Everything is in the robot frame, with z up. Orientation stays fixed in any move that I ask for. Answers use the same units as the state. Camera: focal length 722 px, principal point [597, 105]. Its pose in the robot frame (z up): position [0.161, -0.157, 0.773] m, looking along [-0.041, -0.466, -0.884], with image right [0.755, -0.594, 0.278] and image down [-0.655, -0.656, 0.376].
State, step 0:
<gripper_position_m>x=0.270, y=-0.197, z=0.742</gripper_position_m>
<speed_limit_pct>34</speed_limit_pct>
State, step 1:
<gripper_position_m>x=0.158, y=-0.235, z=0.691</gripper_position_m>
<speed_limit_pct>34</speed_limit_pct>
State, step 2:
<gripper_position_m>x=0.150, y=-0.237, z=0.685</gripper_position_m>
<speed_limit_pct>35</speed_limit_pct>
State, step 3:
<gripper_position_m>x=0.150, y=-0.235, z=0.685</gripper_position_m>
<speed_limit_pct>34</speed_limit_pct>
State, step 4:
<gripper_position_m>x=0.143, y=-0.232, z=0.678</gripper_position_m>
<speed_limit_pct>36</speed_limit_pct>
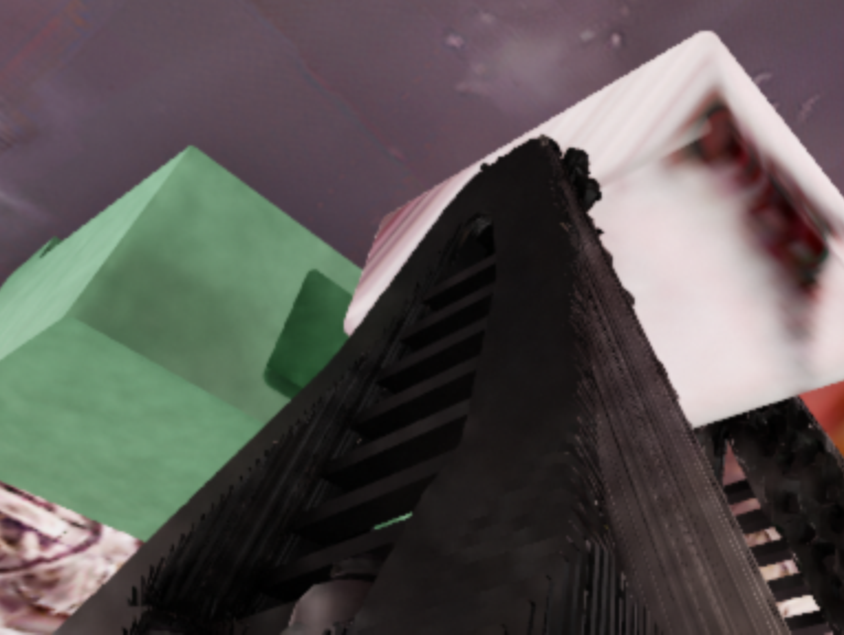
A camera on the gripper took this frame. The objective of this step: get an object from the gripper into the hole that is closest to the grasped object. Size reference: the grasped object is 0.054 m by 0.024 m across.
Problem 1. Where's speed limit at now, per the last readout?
36%
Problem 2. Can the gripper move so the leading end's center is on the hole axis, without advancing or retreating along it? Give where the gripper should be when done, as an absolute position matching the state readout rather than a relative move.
x=0.147, y=-0.243, z=0.667
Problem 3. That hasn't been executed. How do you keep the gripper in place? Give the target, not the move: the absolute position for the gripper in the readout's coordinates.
x=0.143, y=-0.232, z=0.678
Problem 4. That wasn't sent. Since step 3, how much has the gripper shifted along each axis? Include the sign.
x=-0.007, y=0.003, z=-0.007
